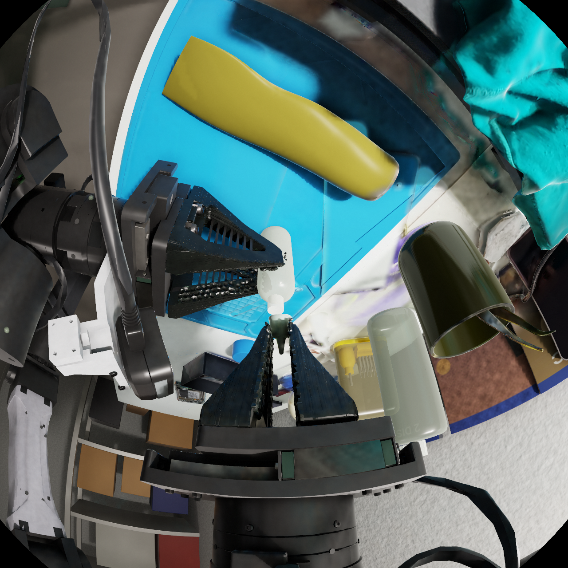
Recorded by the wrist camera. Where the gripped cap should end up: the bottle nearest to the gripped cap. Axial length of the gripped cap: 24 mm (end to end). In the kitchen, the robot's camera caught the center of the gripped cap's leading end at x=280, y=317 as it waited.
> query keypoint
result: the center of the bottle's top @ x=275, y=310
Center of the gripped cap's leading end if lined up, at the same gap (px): x=275, y=317
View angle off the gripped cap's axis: 70°
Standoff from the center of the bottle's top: 5.3 mm
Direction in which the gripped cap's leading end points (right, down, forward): [-0.04, -0.89, 0.45]
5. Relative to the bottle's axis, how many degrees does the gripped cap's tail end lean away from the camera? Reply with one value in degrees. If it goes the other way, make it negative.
14
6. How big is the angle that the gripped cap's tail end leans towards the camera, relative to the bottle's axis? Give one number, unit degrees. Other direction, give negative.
-14
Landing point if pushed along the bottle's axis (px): x=279, y=310
